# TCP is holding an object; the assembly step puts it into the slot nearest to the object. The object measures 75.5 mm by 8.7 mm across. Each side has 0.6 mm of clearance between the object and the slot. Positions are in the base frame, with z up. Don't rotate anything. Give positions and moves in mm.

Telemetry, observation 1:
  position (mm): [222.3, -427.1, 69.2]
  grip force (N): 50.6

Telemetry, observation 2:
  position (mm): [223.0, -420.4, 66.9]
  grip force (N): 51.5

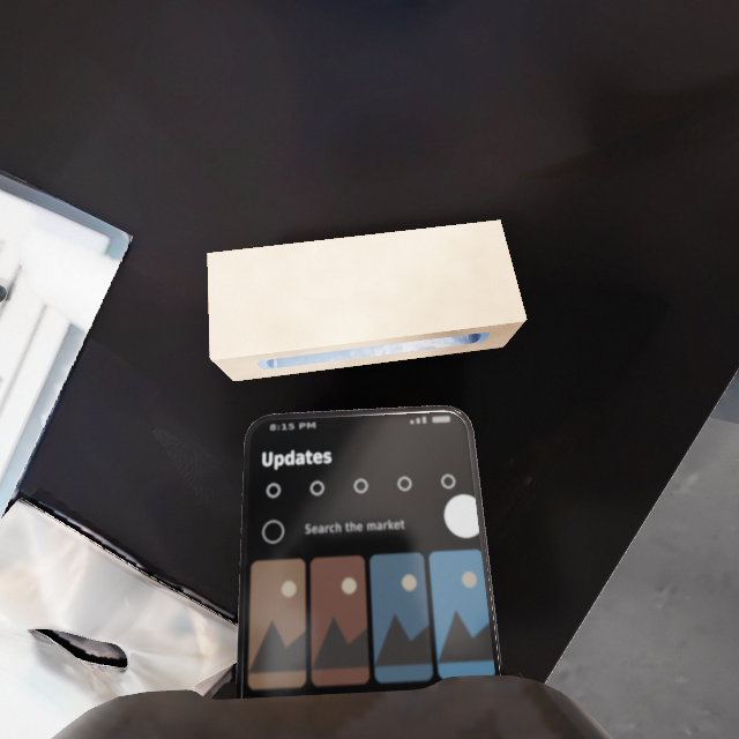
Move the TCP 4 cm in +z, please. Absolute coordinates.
[223.0, -420.4, 106.9]
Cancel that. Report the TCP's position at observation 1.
[222.3, -427.1, 69.2]
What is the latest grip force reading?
51.5 N
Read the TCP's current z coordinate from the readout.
66.9 mm
